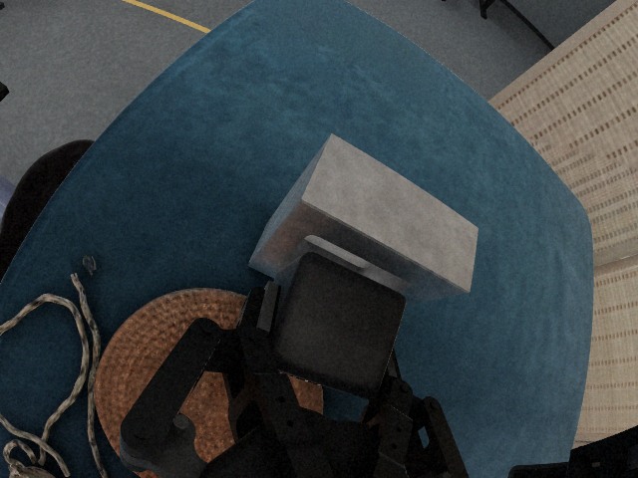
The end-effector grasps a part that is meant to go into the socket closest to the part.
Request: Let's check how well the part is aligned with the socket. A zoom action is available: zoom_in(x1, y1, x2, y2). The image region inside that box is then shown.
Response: zoom_in(220, 210, 440, 430)
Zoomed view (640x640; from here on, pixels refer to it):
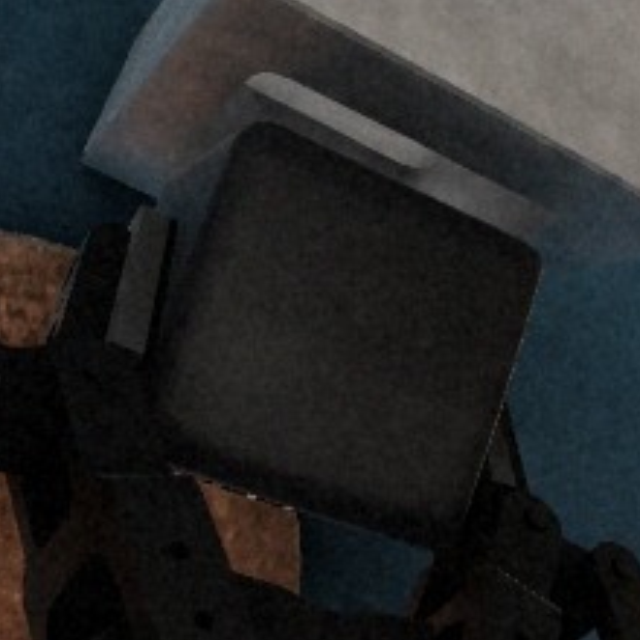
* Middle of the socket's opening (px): (339, 187)
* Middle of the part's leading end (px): (336, 202)
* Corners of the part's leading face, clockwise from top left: (166, 171), (262, 108), (546, 237), (383, 263)
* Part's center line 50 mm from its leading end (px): (250, 453)
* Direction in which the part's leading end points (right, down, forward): [0.32, -0.88, 0.36]
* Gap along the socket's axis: 3 mm
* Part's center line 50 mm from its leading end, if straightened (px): (245, 452)
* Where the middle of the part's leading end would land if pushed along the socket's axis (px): (341, 188)
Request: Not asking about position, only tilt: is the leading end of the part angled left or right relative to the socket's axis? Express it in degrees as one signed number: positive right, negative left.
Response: -1
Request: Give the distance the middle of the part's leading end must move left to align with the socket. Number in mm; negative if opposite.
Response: 0
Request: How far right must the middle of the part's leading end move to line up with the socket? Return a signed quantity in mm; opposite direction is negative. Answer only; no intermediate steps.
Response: 0
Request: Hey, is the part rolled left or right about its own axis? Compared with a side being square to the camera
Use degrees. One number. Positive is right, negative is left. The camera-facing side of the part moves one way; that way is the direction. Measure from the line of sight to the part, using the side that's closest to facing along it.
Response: 20
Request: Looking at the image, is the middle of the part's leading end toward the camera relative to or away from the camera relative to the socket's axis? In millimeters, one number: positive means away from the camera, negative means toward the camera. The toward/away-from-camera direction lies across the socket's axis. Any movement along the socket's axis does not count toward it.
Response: 0
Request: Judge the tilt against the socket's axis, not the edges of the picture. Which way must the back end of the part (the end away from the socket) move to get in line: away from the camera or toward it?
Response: Toward it
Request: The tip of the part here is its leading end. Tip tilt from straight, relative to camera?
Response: 3° toward the camera.
